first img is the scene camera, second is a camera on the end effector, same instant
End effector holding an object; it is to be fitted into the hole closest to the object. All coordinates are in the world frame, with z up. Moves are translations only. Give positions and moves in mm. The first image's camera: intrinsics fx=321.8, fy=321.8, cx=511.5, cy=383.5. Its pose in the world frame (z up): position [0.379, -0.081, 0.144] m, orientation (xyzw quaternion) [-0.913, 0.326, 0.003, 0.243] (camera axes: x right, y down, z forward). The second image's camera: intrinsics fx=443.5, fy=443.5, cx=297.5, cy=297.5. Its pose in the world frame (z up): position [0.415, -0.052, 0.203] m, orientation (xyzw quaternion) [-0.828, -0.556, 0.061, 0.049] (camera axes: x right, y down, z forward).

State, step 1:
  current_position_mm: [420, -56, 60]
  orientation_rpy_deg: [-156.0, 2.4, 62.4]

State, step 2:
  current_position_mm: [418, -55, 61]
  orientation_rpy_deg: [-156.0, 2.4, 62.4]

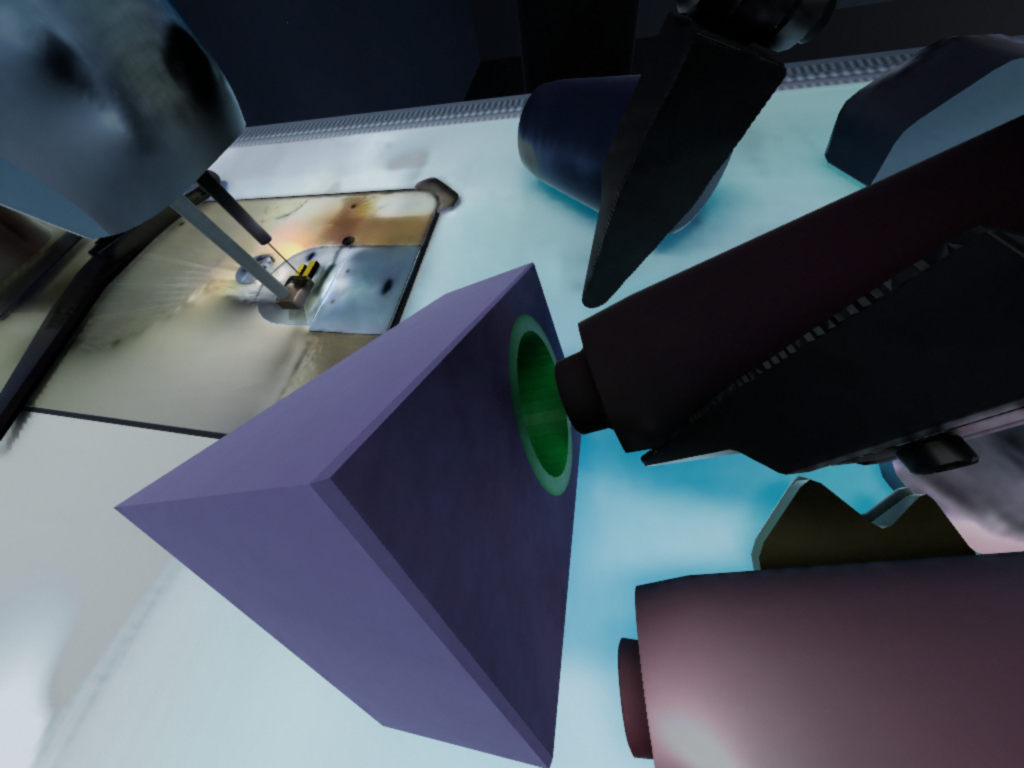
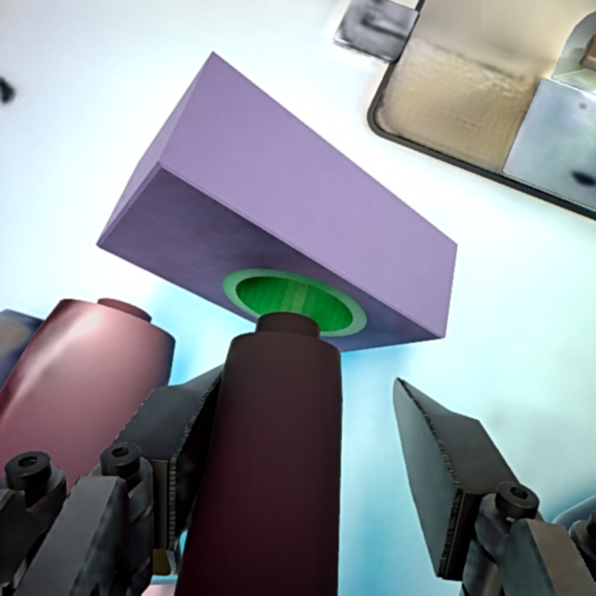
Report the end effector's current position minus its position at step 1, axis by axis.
[-2, 1, 1]
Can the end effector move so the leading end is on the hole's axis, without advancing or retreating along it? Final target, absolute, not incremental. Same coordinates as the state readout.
[418, -55, 61]
